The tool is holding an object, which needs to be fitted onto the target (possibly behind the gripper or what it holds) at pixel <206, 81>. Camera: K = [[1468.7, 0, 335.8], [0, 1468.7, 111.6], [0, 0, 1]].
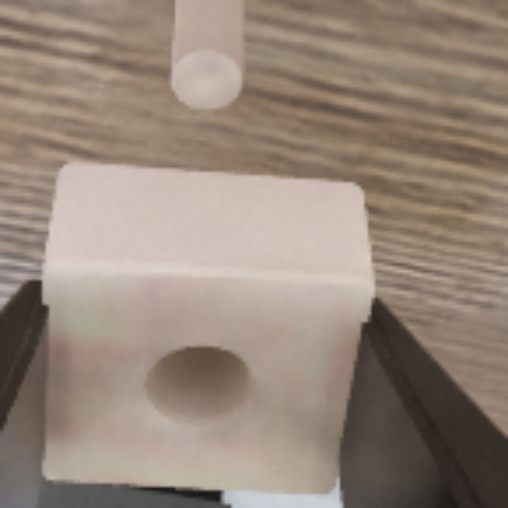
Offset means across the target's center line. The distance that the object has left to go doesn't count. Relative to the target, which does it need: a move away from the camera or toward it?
toward
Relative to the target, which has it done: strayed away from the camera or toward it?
away
